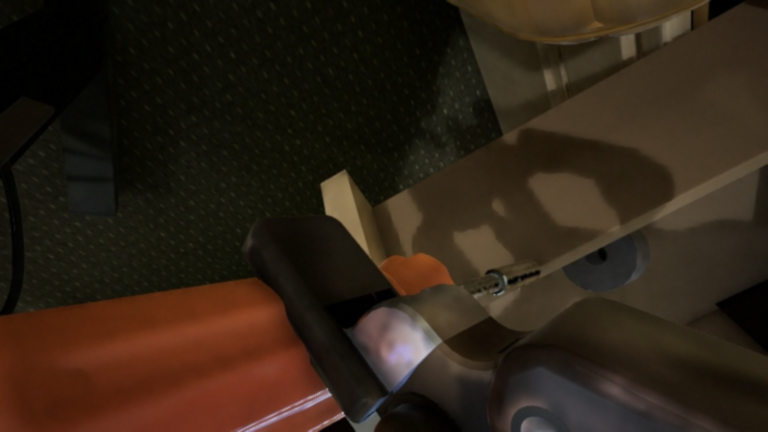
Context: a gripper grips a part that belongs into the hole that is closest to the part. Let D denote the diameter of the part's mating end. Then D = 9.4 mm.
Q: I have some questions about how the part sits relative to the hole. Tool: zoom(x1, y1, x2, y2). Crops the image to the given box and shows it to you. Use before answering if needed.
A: zoom(460, 170, 620, 330)
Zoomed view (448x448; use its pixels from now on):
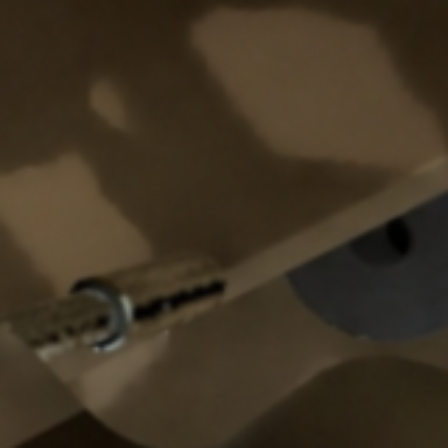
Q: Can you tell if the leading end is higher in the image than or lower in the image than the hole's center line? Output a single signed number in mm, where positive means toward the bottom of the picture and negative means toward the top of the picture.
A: -0.5
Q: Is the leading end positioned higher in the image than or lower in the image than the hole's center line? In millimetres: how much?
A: 0.5 mm higher
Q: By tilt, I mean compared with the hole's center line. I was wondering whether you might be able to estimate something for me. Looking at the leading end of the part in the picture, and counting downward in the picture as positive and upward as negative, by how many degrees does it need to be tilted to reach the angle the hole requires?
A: +2°
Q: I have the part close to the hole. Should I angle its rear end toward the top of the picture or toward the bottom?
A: Top
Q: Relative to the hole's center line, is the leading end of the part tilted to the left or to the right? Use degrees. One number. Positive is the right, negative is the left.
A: -1
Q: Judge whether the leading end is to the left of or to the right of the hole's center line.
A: right
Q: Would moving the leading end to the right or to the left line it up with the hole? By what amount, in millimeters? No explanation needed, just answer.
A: 1.4 mm left
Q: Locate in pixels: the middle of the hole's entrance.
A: (378, 238)
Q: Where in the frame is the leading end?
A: (220, 272)
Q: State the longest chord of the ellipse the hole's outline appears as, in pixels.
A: 63
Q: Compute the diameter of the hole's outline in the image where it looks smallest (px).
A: 57
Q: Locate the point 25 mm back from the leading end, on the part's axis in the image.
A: (158, 292)
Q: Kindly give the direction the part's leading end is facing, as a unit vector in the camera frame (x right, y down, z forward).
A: [0.63, -0.02, 0.77]
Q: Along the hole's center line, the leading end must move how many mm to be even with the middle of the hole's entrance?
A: Unclear when looking along the axis: about 84 to 114 mm. A side view would help.
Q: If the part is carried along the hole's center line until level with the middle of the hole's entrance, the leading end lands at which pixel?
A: (386, 237)
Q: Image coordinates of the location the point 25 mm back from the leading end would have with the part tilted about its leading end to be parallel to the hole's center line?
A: (154, 286)
